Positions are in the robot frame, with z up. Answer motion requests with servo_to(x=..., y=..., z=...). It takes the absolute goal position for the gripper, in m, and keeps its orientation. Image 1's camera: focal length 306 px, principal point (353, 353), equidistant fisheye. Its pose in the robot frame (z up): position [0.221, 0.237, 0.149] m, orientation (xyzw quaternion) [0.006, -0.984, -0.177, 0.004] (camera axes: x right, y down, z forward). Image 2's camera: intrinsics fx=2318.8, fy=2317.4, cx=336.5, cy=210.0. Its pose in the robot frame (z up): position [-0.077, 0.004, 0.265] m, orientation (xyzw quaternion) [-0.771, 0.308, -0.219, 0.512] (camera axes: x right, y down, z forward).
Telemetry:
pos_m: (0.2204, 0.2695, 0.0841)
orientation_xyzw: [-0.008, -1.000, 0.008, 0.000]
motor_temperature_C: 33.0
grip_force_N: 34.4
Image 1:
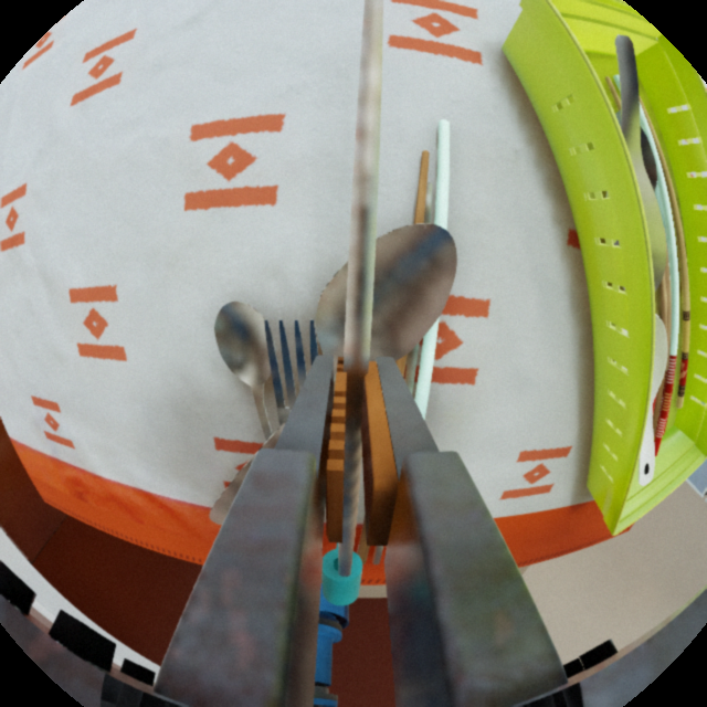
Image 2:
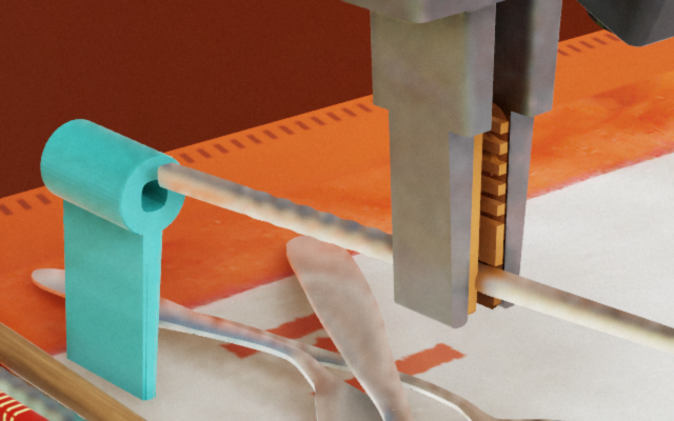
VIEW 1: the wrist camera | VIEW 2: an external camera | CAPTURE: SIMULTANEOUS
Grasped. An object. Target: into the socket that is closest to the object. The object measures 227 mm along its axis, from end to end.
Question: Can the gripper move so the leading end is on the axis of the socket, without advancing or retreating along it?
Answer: servo_to(x=0.2216, y=0.2695, z=0.0772)
